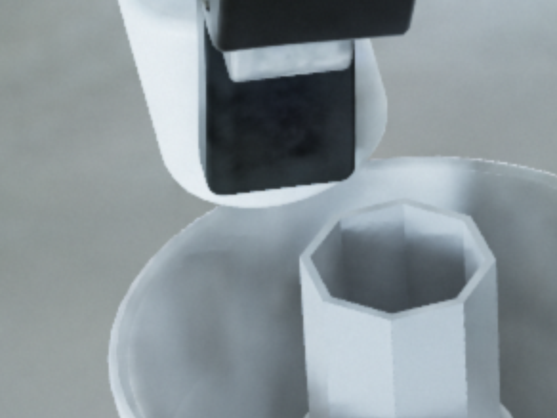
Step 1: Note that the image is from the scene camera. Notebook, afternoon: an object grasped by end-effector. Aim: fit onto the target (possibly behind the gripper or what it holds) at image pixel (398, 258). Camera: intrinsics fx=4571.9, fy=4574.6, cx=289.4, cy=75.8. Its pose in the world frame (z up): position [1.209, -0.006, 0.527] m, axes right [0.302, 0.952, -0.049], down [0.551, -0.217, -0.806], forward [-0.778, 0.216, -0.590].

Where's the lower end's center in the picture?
(277, 137)

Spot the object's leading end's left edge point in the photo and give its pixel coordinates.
(165, 157)

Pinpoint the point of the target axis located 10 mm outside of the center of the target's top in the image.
(395, 204)

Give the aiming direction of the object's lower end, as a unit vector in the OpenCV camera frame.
[0.21, 0.76, 0.61]

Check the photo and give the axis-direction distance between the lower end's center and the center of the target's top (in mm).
14.6 mm

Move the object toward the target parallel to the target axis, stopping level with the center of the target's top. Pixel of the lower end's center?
(282, 214)

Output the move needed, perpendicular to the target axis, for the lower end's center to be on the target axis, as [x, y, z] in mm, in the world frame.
[16.2, 12.9, 0.0]

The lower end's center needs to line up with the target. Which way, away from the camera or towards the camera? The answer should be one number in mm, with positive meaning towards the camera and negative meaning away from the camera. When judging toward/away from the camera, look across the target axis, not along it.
+12.0

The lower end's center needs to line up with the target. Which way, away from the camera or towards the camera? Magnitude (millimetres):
towards, 12.0 mm

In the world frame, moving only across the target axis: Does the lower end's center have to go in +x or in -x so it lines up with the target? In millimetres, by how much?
+x, 16.2 mm

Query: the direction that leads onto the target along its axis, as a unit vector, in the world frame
[0.00, 0.00, -1.00]

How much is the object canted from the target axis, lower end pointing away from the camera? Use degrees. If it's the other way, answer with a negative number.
+2

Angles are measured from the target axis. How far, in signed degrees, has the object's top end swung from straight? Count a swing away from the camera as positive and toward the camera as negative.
-2°

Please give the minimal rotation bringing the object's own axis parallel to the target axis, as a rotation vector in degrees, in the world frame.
[-9, 0, 0]

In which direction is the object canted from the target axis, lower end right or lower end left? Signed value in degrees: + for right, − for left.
+9

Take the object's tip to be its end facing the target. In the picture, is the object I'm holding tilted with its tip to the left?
No
